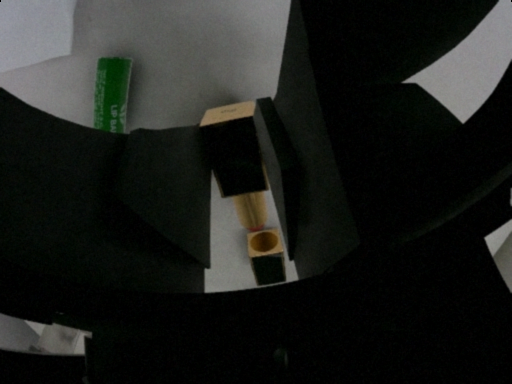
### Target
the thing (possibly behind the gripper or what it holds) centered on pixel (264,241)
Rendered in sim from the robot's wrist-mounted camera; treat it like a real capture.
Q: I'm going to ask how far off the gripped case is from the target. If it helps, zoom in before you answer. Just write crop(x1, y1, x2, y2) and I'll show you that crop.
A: crop(180, 150, 360, 330)
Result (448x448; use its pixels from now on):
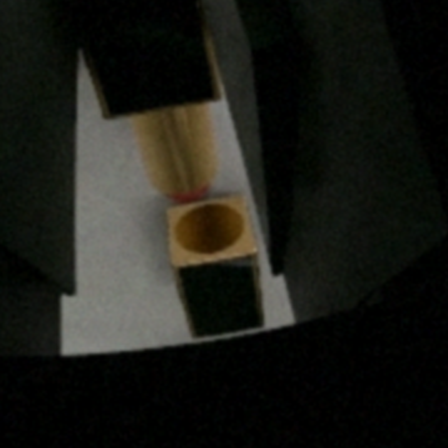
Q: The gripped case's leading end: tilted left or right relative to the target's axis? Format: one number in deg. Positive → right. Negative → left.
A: 1
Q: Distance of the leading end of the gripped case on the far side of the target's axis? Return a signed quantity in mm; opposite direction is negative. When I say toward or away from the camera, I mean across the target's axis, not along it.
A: -6
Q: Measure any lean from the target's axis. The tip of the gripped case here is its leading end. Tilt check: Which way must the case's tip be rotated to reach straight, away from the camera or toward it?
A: The tip must be rotated 6° toward the camera.
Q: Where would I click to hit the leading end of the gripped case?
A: (186, 182)
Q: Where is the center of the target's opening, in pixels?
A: (209, 227)
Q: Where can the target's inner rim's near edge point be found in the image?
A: (214, 253)
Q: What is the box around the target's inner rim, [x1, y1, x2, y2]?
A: [174, 203, 244, 254]
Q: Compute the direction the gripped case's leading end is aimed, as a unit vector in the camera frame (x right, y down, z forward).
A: [0.16, 0.77, 0.61]
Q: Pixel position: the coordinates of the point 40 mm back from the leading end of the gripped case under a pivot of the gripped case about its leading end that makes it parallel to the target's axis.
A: (154, 30)
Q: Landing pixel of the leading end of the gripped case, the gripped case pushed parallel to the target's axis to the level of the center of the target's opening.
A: (200, 246)
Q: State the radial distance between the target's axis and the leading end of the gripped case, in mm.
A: 7 mm
